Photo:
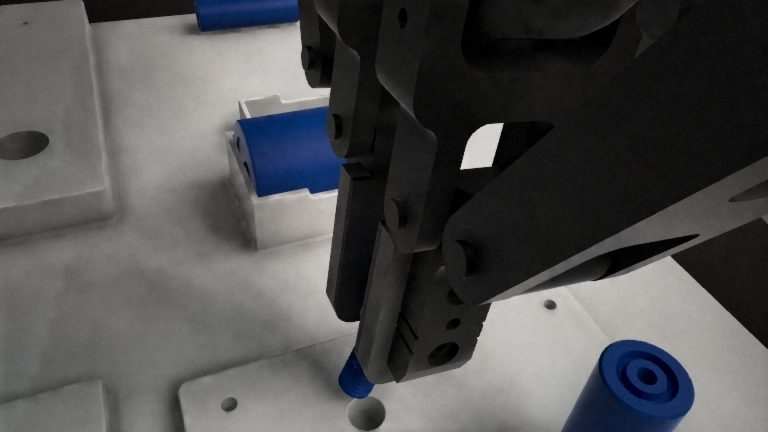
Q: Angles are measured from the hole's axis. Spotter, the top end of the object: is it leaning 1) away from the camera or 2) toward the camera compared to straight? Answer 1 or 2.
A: 1
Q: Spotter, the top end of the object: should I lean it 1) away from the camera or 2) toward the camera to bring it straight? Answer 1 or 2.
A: 2
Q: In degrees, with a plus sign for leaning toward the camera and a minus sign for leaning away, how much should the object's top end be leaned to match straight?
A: +12°
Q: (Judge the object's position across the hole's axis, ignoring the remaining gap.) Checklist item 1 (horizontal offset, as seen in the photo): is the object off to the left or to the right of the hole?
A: Left
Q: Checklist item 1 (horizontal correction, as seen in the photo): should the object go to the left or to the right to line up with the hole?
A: Right
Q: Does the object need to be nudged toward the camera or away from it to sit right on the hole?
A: Toward it
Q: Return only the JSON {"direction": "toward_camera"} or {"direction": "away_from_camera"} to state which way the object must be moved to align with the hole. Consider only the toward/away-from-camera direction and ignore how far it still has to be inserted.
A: {"direction": "toward_camera"}
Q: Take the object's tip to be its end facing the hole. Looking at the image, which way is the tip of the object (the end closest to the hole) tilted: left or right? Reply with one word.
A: left
